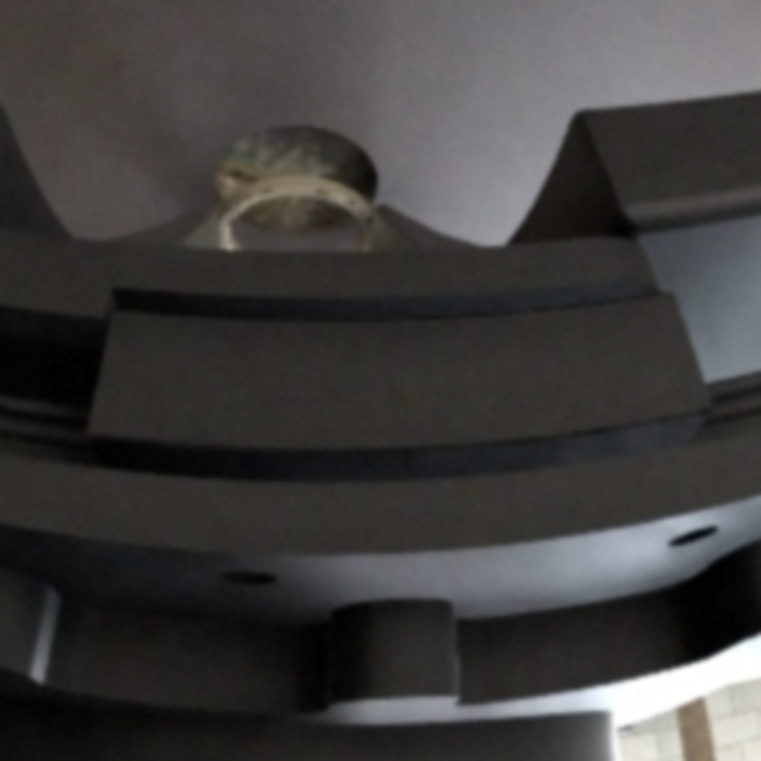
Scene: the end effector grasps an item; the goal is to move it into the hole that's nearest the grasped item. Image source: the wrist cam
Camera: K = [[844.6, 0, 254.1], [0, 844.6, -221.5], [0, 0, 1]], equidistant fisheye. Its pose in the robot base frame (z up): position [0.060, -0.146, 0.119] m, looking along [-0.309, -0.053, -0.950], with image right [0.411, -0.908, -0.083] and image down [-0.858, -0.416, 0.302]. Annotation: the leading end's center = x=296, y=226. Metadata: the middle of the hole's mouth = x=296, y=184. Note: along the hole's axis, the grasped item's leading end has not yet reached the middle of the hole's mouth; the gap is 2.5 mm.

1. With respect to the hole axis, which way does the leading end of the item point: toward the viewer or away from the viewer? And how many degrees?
toward, 3°
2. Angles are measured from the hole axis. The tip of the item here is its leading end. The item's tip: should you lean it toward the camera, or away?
away
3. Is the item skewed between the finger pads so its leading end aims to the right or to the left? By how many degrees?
Unclear from this view: somewhere between 12° left and 25° right. I'd look again from closer, or from another side.
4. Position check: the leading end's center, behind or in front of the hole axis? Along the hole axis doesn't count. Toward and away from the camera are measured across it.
behind
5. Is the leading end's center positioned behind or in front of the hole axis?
behind
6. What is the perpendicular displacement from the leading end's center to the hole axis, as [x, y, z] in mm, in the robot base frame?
[8.4, 4.1, 0.0]
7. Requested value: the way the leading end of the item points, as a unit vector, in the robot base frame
[0.03, 0.04, -1.00]
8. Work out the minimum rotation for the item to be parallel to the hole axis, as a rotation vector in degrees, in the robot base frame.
[-2, 2, 0]
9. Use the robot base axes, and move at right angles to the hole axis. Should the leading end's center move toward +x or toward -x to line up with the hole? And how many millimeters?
+x, 8.4 mm
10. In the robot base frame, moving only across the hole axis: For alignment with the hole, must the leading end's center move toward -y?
no
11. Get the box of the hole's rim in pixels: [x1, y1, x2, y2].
[216, 125, 378, 236]
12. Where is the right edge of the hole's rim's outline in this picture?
x=378, y=187
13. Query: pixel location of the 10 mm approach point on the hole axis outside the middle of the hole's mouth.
x=294, y=222
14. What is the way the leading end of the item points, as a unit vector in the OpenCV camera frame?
[0.06, -0.35, 0.94]
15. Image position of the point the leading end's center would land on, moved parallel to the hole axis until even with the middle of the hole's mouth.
x=296, y=217
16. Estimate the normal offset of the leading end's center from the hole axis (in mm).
9.3 mm
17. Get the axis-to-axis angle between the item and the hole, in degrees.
3°
